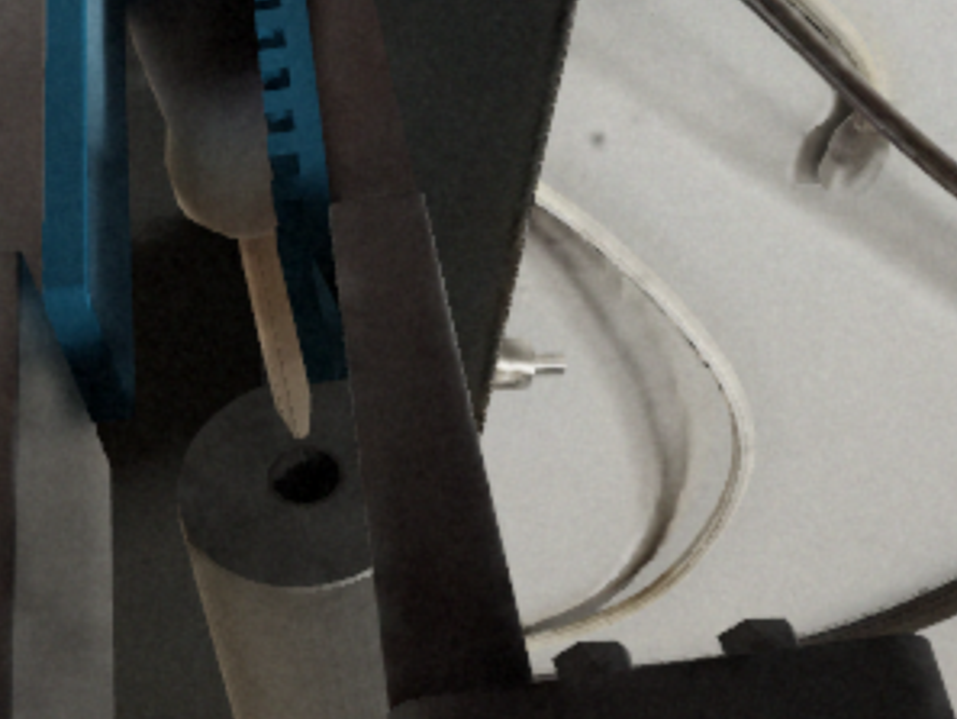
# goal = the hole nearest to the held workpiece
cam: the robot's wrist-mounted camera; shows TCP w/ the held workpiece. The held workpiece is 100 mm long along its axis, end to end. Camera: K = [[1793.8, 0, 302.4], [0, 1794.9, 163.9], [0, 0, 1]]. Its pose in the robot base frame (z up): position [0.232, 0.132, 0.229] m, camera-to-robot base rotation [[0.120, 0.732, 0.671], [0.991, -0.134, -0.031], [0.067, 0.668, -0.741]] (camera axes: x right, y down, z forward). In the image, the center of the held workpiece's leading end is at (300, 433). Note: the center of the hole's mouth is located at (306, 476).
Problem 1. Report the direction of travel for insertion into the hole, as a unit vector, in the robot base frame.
[1.00, 0.00, 0.00]

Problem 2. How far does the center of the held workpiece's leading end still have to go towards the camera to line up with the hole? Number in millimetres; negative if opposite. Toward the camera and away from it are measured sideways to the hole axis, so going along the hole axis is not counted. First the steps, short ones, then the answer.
Leading end at (300, 433), hole at (306, 476)
Gap along the axis ≈ 4.7 mm
Pushed straight in, it lands at (305, 459)
Its miss has a component of 16.2 px further from the camera
Scale that way ≈ 7.02 px/mm
Offset = 16.2 / 7.02 = 2.3 mm
Answer: +2.3

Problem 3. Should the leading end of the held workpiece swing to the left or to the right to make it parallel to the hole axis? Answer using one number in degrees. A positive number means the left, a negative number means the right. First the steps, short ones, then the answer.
Leading end at (300, 433)
50 mm back along its center line: (227, 104)
If it were straight, that would be at (235, 95)
The difference has a component of 9.6 px to the left
At about 10.75 px/mm, that's 9.6 / 10.75 = 0.9 mm
Its back end leans asin(0.9 / 50) = 1° that way, so its leading end points to the right
Answer: +1

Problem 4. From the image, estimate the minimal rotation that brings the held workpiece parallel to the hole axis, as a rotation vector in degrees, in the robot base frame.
[0, -1, -1]

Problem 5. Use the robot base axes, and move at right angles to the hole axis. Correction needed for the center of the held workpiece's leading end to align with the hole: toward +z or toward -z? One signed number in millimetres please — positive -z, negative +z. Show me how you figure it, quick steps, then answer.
Move to the right ≈ -0.2 mm, along [0.00, 1.00, -0.08]
Move further from the camera ≈ -2.3 mm, along [0.00, -0.08, -1.00]
z: -0.2 × -0.08 + -2.3 × -1.0 = 2.3 mm
Answer: -2.3

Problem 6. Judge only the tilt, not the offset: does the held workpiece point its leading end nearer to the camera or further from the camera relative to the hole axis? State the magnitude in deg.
further, 1 deg
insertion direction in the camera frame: [0.12, 0.73, 0.67]
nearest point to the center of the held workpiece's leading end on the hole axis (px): (301, 450)
